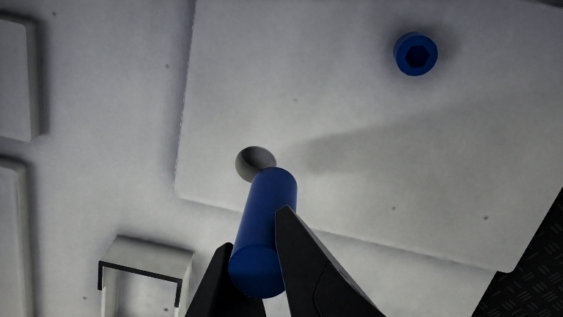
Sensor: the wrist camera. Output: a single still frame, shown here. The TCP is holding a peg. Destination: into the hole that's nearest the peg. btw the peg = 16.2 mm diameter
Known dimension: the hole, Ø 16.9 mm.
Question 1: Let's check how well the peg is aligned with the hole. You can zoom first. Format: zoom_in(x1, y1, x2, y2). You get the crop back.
zoom_in(190, 40, 450, 300)
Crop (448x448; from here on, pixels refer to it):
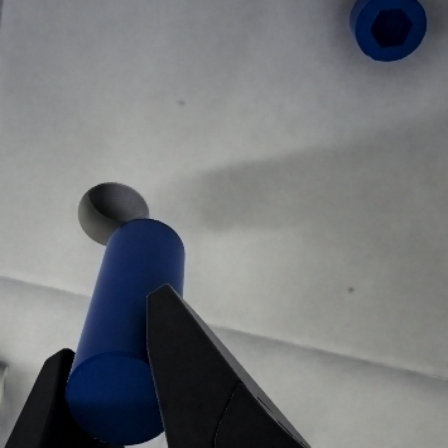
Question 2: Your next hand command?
Swing the peg's rear end 5° away from the camera, pivoting on its leading end. Shift the peg 8.8 mm left and 5.7 mm away from the camera. Then guide it straight in.
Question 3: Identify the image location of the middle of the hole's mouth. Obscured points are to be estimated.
(113, 215)
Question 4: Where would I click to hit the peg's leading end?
(145, 254)
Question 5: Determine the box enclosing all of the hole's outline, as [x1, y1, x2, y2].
[78, 182, 149, 246]
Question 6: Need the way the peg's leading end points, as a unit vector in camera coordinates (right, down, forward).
[0.06, -0.37, 0.93]
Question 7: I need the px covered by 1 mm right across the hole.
4.3
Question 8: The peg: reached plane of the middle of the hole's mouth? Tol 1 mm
No
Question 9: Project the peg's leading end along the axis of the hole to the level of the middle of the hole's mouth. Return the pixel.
(155, 203)
